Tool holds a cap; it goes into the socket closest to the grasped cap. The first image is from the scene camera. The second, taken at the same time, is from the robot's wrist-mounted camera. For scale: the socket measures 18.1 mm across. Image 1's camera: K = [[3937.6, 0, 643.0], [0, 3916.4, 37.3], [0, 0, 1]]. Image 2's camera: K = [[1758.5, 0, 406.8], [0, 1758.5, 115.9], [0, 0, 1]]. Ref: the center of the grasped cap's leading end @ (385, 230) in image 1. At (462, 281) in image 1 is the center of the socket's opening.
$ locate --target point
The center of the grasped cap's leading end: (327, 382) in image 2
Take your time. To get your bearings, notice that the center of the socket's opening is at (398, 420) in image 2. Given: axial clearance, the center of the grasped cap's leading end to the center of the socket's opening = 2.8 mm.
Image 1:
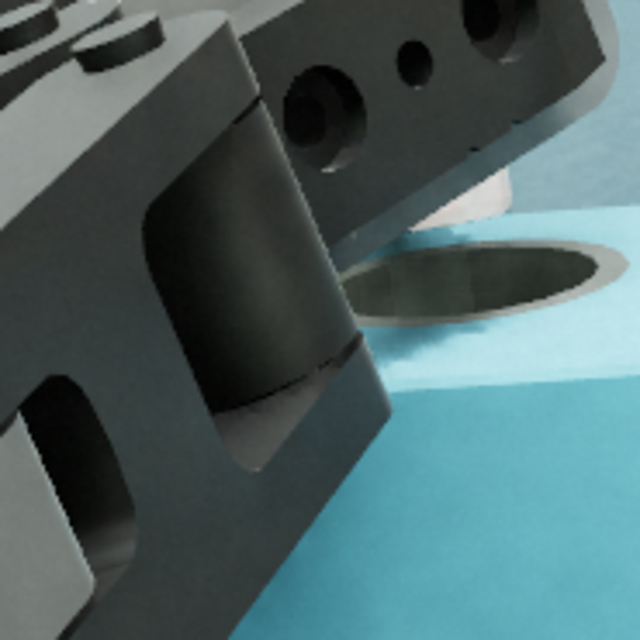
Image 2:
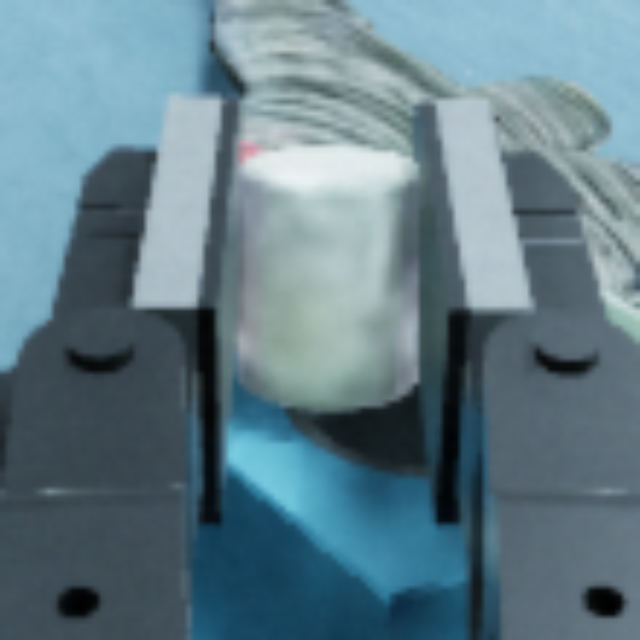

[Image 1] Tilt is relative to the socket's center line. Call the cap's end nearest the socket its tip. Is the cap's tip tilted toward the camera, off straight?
Yes.
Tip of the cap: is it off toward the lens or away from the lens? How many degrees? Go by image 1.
Toward the lens, 10°
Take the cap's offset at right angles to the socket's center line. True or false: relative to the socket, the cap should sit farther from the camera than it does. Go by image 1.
False
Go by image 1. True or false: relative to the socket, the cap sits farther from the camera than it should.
True
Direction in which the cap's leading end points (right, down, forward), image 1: [0.13, 0.99, 0.00]
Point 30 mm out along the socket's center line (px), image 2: (456, 128)
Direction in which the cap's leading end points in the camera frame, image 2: [-0.03, 0.98, 0.18]
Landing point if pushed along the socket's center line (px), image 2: (322, 408)
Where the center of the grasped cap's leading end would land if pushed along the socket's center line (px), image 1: (390, 269)
